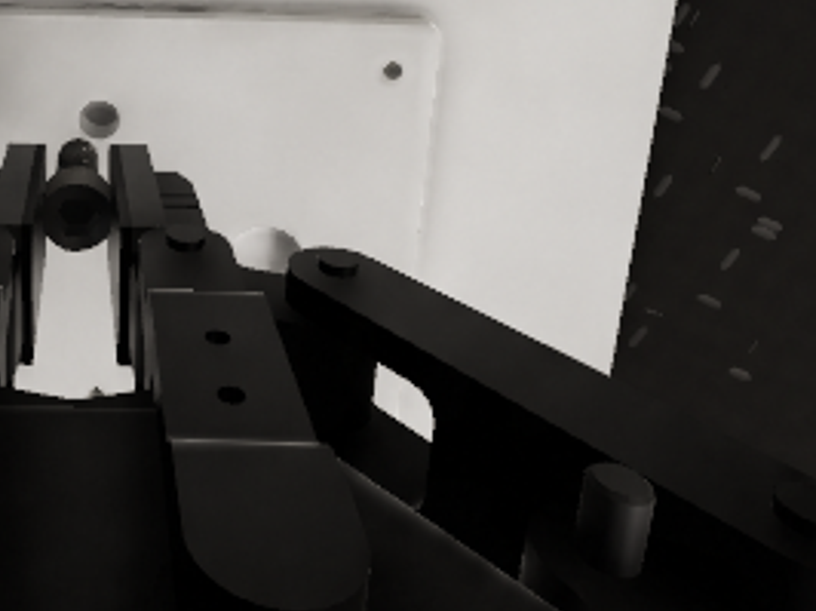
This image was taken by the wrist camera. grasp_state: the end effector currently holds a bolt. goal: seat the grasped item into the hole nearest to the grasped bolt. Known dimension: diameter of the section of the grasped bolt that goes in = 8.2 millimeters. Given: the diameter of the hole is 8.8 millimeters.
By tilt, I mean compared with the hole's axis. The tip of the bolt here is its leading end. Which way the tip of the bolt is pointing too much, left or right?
It points too much to the left.
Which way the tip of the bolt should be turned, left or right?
It should be turned to the right.
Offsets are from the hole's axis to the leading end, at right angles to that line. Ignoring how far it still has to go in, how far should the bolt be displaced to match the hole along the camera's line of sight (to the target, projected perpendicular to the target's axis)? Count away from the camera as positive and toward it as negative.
-2.2 mm
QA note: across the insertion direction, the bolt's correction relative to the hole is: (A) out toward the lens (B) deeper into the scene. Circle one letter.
A
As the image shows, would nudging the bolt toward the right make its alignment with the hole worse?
No
